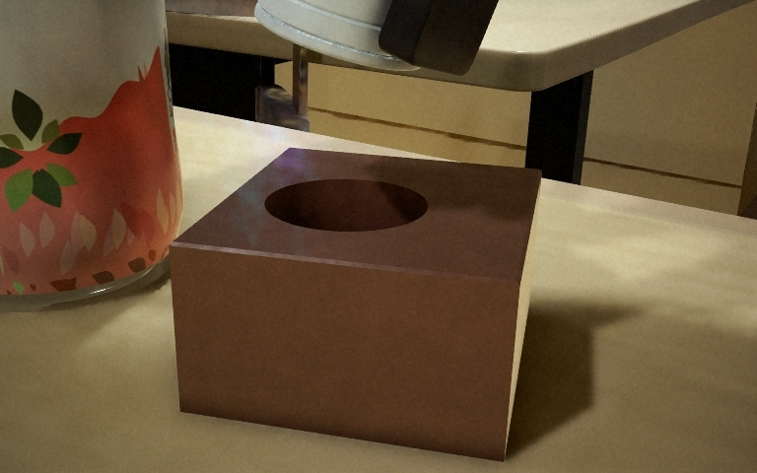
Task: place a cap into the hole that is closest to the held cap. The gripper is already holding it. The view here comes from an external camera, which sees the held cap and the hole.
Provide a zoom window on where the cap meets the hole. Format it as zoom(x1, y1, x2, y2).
zoom(170, 0, 580, 410)
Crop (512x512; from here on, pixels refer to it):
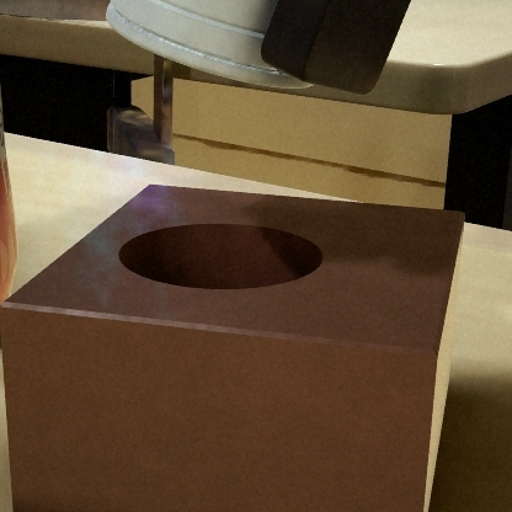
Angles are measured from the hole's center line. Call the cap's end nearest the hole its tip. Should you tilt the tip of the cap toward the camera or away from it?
toward
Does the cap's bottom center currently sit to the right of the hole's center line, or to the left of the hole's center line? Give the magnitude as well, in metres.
left, 0.002 m
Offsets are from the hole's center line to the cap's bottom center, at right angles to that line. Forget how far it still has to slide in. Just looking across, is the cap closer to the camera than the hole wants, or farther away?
closer
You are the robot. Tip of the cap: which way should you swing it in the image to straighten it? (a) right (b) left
a
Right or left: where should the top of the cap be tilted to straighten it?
left
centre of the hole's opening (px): (221, 253)
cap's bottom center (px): (212, 49)
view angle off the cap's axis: 78°
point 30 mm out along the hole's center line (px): (223, 64)
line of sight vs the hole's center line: 71°
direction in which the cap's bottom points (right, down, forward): [-0.29, 0.87, 0.40]
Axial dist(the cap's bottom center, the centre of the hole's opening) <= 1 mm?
no
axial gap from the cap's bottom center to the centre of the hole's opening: 0.033 m
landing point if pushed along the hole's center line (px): (211, 265)
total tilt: 16°
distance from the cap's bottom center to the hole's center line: 0.006 m
